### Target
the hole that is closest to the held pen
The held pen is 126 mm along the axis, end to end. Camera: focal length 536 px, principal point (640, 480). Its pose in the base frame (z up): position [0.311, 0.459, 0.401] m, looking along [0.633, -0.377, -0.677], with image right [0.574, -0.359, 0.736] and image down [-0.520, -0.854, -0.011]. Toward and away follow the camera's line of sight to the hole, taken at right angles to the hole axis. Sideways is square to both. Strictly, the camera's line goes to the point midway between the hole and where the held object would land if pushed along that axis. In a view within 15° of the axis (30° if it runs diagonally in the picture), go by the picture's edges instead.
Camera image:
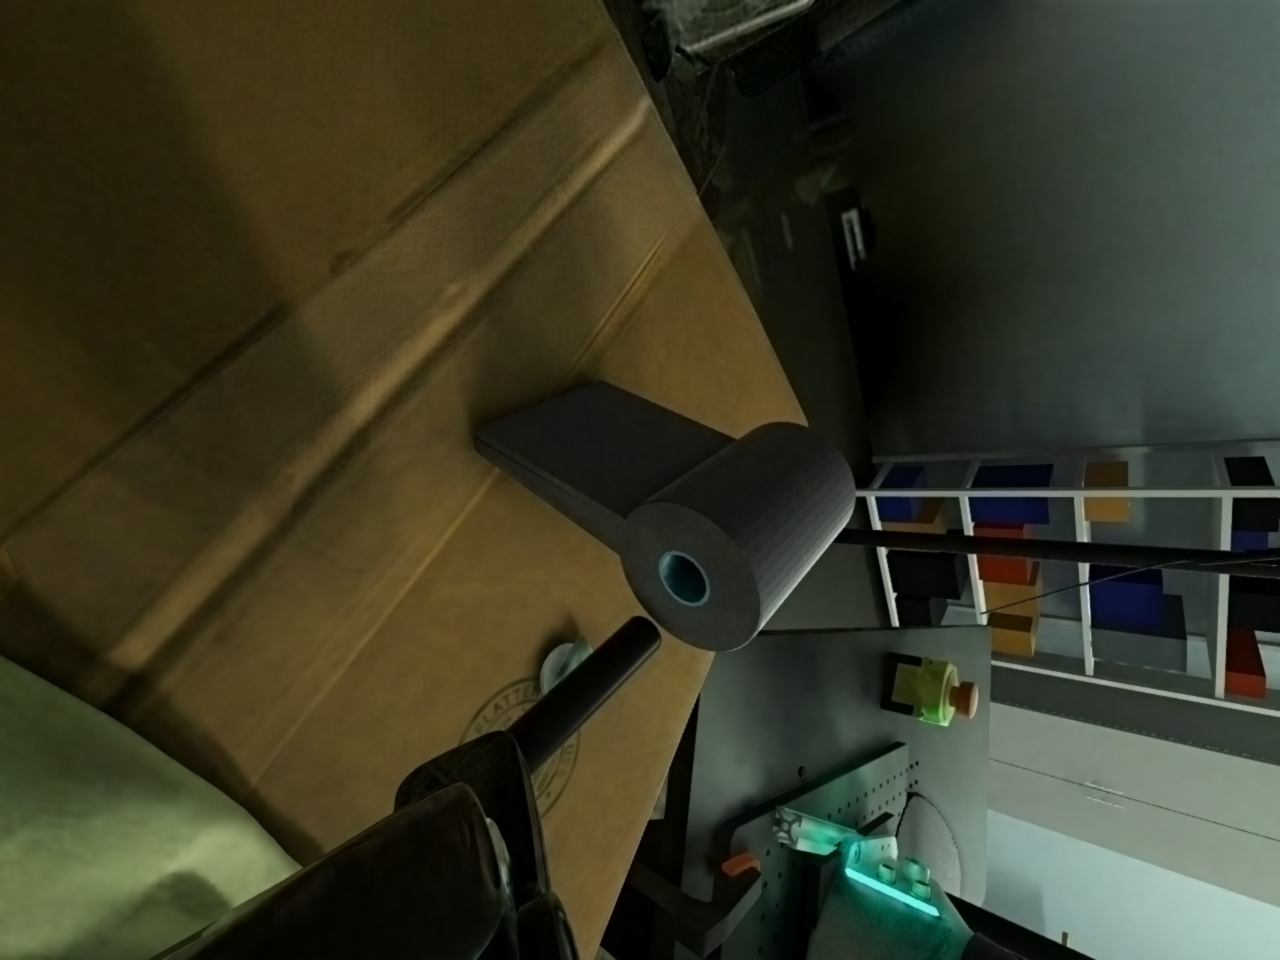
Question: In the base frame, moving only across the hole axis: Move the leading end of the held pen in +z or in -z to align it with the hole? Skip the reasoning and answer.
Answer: +z

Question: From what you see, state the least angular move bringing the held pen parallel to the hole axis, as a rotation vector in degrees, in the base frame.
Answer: [0, 2, -2]

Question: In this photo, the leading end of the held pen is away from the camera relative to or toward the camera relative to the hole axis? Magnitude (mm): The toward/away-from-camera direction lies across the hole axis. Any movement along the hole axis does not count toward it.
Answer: 22.5 mm away

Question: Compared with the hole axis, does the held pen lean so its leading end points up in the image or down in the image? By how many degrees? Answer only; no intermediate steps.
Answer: 0°

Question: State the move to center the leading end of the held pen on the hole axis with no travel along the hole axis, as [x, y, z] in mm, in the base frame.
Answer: [2.5, 16.2, 15.7]

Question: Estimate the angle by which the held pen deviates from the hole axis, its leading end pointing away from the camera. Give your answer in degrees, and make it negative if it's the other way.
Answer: -3

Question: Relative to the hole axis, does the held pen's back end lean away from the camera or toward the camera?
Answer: away

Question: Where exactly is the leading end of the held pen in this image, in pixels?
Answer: (648, 629)

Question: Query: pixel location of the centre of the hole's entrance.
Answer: (683, 579)

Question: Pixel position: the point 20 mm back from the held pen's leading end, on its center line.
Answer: (594, 681)

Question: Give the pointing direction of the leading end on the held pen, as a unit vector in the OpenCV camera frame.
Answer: [0.64, -0.42, 0.64]

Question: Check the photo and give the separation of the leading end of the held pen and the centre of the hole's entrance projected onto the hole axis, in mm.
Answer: 1.1

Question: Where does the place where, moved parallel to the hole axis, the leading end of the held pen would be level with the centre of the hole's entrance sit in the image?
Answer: (651, 627)

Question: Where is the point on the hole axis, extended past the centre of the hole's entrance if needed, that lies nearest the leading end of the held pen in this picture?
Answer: (680, 581)

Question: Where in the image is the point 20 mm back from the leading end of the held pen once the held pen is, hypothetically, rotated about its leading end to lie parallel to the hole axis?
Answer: (596, 679)

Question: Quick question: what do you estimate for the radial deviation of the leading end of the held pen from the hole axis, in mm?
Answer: 22.7

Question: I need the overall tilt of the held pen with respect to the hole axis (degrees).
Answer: 3
